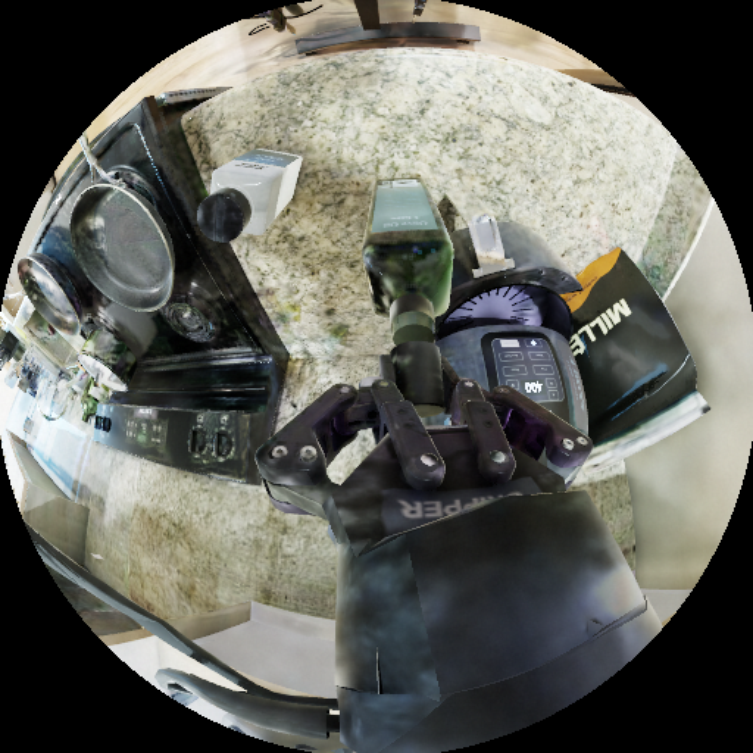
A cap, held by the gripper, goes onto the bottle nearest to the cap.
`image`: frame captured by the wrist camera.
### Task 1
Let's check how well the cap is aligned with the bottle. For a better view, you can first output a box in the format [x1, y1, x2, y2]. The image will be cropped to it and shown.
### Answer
[320, 260, 490, 430]
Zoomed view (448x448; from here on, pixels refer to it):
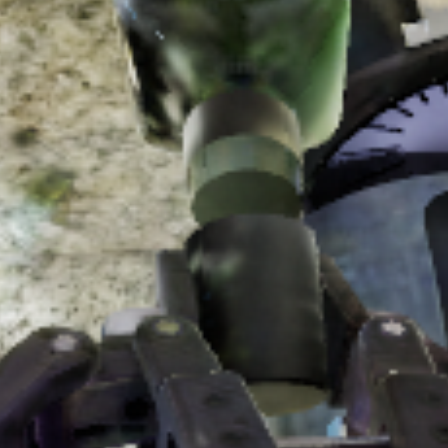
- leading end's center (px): (249, 246)
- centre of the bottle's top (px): (246, 208)
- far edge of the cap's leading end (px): (251, 274)
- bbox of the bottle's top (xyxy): [190, 168, 302, 242]
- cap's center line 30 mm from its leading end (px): (257, 369)
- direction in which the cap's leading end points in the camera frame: [0.00, -0.92, 0.38]
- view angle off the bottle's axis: 49°
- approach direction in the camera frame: [0.04, -0.84, 0.54]
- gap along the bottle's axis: 13.3 mm
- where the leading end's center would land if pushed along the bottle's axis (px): (247, 203)
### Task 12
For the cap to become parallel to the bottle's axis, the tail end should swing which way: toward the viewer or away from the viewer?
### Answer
toward
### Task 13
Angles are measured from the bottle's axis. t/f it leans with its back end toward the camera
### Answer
false
